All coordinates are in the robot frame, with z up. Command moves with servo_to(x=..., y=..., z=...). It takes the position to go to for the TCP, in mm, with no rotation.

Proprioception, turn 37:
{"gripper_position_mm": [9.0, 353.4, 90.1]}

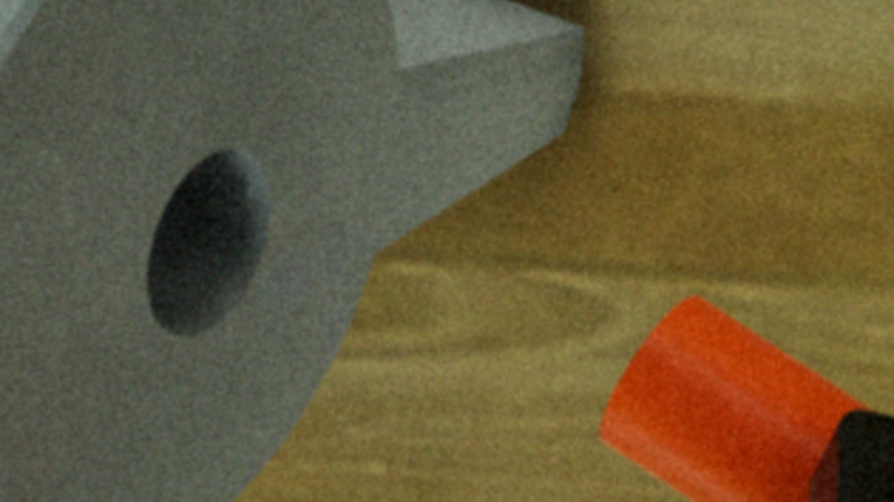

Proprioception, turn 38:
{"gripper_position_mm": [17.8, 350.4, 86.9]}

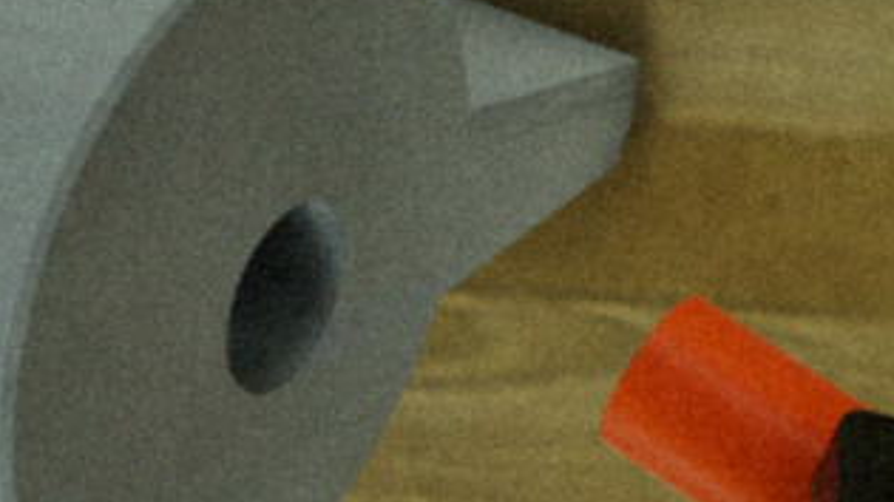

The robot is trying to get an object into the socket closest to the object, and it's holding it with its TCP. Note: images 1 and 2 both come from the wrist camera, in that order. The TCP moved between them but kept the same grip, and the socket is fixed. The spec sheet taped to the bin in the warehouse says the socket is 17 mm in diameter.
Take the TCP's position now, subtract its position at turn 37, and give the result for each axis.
[8.8, -3.0, -3.2]

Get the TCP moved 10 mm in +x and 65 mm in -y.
servo_to(x=27.8, y=285.4, z=86.9)
